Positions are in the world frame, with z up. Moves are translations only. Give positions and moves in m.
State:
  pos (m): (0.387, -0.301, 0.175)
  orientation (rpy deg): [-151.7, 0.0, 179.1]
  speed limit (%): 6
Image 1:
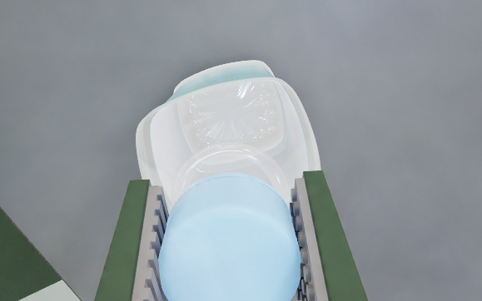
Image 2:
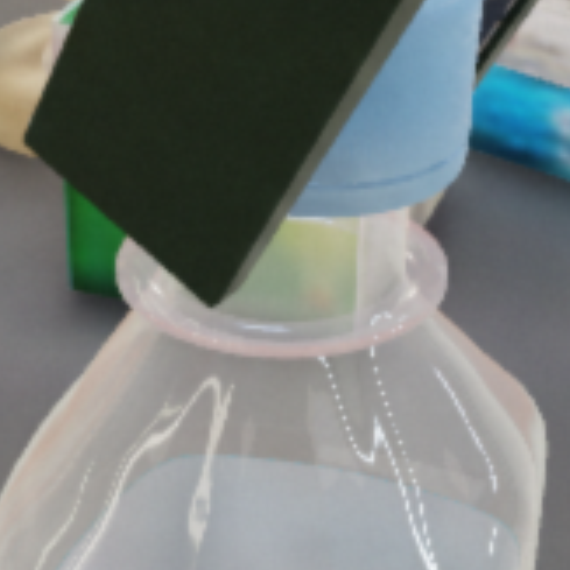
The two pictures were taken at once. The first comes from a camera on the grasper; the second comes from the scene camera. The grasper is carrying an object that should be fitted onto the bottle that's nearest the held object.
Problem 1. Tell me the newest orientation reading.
[-151.7, 0.0, 179.1]
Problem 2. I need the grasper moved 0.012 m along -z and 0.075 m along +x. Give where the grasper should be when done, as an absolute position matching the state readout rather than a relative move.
(0.462, -0.301, 0.163)
